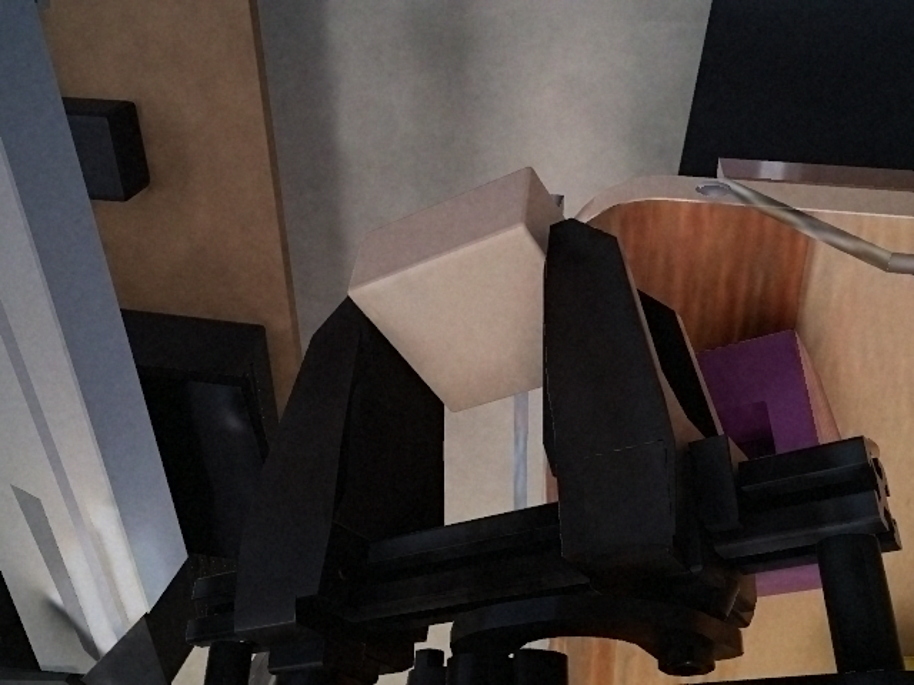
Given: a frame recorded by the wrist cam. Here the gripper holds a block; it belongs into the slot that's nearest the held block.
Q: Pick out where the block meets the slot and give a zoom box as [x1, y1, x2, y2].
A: [394, 130, 914, 650]
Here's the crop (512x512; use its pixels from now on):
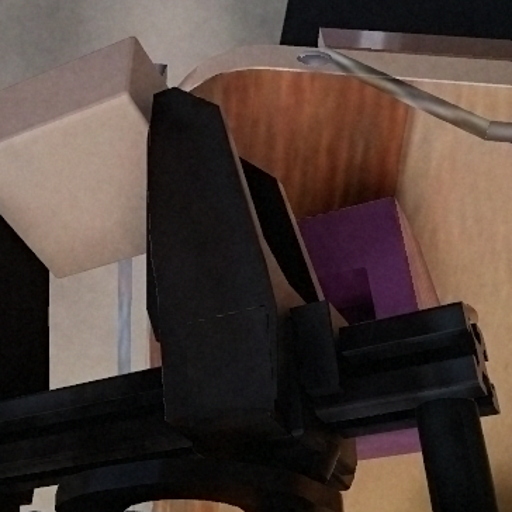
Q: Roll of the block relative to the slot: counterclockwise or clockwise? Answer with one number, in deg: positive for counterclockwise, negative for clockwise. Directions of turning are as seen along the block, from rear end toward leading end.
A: 0
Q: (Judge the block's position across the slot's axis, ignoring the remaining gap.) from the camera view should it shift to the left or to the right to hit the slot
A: to the right
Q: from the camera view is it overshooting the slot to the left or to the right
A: to the left
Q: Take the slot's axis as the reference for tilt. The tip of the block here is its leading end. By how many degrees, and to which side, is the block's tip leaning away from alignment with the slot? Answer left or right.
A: 4 degrees, right
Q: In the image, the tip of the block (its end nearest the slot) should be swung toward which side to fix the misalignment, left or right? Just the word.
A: left
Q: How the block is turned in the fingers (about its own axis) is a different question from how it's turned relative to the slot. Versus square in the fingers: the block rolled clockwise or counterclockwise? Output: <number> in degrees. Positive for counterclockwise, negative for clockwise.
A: 1
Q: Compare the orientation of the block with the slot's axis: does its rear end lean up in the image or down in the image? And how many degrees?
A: 17° up
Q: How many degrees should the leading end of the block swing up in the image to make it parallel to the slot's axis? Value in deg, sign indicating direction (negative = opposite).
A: 17
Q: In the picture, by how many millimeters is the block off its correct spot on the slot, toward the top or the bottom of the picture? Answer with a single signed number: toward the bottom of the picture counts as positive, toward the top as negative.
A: -8 mm
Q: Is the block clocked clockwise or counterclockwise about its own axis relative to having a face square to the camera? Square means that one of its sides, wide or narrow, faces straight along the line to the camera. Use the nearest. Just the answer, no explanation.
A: Clockwise
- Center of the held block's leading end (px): [139, 226]
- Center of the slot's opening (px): [289, 322]
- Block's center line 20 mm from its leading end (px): [77, 146]
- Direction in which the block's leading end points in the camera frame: [0.52, 0.62, 0.58]
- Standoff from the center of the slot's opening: 34 mm
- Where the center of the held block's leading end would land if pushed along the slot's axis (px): [214, 293]
